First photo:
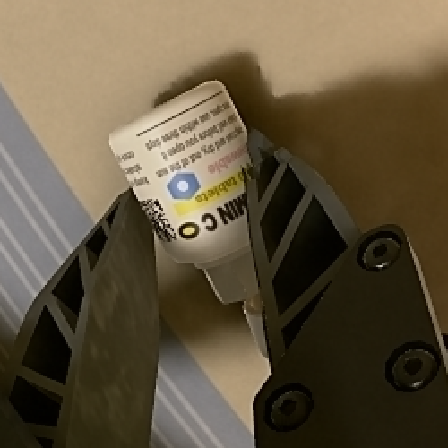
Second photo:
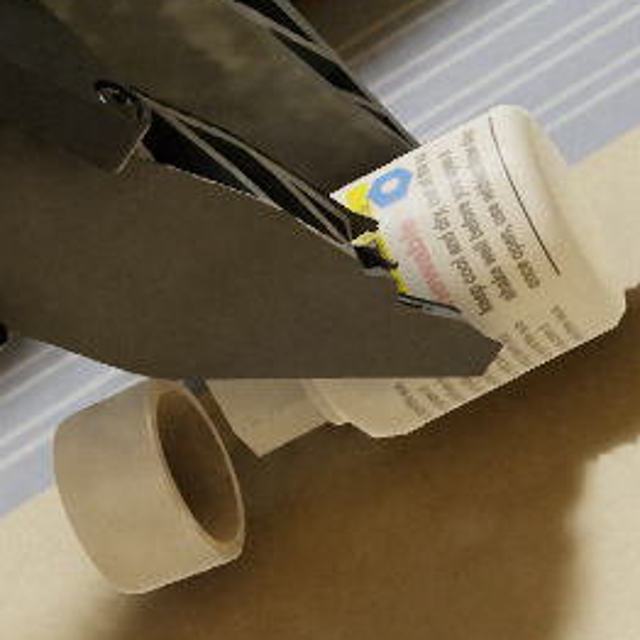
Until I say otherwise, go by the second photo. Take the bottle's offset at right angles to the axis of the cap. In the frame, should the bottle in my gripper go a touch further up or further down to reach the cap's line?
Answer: down
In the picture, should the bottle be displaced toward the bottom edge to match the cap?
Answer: Yes
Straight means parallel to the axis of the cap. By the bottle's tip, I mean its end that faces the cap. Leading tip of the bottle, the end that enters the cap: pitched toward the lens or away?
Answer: Toward the lens
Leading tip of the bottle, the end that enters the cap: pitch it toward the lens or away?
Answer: Away
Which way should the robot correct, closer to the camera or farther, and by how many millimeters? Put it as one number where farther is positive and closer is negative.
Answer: -3.6 mm
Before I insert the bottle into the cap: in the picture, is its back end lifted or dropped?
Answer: Lifted
